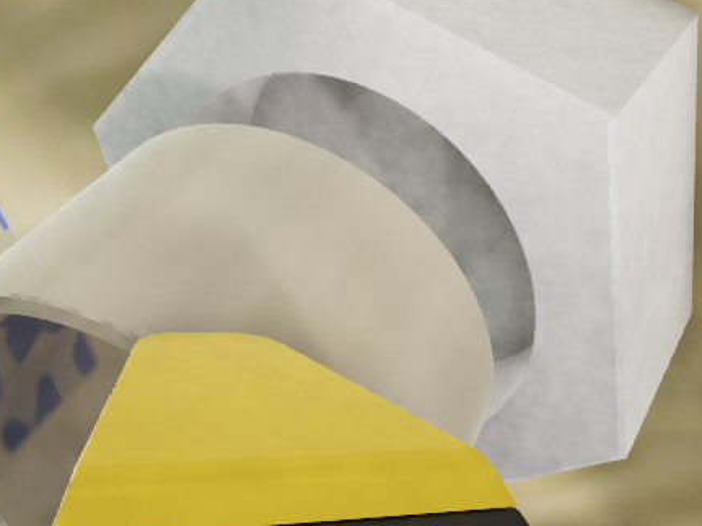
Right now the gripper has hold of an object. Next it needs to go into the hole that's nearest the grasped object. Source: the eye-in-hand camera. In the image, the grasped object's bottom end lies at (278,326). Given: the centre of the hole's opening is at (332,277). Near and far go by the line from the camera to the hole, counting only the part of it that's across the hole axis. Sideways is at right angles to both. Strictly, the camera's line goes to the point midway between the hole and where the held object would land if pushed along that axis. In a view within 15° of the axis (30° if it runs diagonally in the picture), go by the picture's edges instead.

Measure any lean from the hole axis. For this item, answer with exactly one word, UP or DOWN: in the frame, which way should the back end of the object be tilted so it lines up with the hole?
UP
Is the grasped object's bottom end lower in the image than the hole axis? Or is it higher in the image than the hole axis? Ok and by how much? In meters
Higher, 0.0004 m
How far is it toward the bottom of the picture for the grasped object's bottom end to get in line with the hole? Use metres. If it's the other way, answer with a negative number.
0.0004
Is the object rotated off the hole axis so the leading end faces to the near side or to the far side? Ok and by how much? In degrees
Far side, 1°
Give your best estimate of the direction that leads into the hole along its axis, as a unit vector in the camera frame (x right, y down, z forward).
[0.55, -0.54, 0.64]
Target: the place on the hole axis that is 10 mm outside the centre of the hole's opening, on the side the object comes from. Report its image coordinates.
(306,303)
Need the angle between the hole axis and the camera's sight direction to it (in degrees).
46°
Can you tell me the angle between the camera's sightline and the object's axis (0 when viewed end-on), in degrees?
50°
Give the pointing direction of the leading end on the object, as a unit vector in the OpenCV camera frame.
[0.46, -0.60, 0.65]
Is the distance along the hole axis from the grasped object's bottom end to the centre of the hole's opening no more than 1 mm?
No
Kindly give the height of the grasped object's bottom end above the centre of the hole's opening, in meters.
0.0191 m
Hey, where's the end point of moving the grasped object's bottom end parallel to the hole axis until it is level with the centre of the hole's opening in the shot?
(331,276)
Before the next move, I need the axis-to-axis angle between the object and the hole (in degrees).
6°
